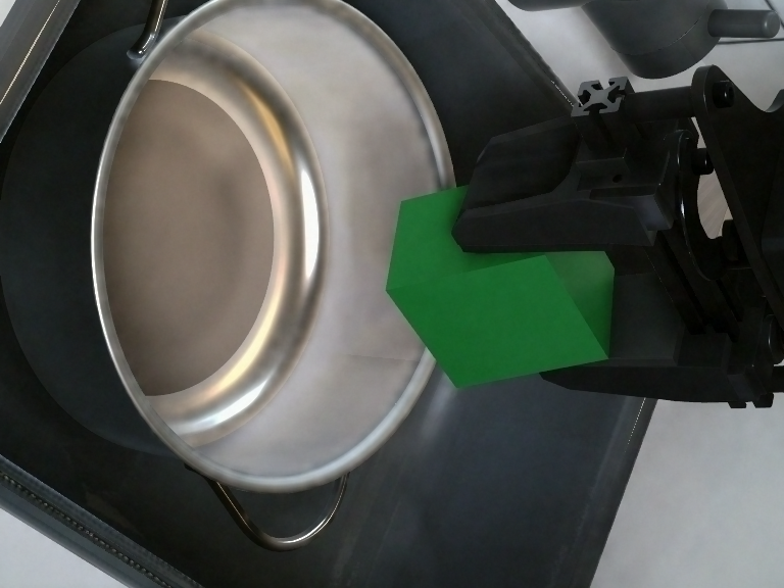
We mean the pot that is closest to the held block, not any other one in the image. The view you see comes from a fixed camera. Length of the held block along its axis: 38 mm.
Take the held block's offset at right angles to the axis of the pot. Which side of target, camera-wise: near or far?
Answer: Far.
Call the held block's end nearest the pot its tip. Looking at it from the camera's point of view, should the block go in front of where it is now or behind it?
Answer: front
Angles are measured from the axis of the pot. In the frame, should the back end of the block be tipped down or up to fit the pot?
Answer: down
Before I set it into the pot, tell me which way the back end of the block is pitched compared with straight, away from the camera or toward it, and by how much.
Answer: Away from the camera by 17°
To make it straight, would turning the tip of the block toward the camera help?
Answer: No
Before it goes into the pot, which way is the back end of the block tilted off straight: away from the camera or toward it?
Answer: The back end is tilted 17° away from the camera.
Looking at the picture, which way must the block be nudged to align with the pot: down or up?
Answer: Up
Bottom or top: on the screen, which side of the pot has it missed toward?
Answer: bottom
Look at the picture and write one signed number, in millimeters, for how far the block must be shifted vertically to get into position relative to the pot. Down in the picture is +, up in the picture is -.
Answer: -12.0 mm
